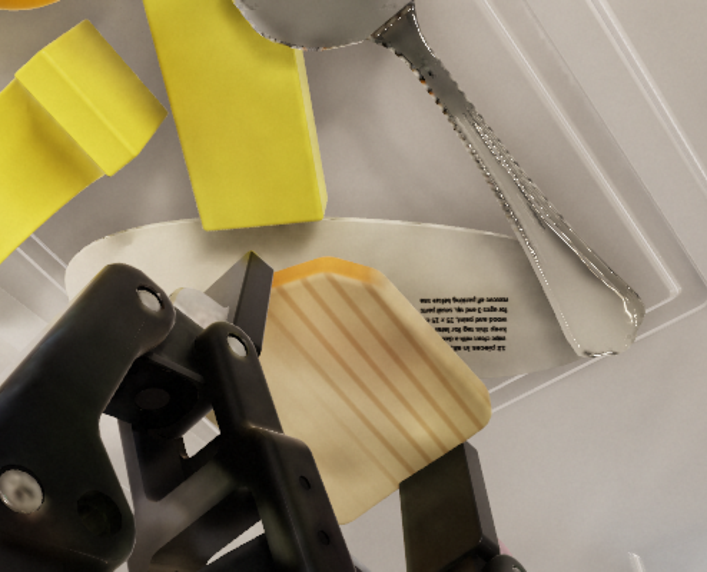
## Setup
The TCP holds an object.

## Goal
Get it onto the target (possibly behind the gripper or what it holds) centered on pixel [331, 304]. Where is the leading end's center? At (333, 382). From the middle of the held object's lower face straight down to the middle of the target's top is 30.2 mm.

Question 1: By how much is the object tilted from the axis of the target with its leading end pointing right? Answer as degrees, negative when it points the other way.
-1
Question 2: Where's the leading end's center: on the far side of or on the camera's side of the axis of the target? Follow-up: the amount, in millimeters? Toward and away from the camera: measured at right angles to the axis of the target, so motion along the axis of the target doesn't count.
3.2 mm to the far side
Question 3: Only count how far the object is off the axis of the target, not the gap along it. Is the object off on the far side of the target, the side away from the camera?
Yes
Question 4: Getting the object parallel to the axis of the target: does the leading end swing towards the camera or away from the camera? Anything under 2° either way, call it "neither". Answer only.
neither
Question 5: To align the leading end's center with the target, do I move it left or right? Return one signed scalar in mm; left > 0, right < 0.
3.8
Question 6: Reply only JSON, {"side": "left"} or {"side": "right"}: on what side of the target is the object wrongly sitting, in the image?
{"side": "right"}
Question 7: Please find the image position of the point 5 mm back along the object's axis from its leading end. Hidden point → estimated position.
(331, 395)
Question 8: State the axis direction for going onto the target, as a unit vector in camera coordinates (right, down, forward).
[0.09, -0.53, 0.84]
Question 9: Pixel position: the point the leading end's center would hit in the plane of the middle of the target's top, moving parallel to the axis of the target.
(343, 315)
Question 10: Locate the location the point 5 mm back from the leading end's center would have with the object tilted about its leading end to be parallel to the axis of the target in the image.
(331, 395)
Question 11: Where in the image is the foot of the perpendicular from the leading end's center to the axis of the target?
(320, 370)
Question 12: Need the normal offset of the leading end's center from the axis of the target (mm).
5.0
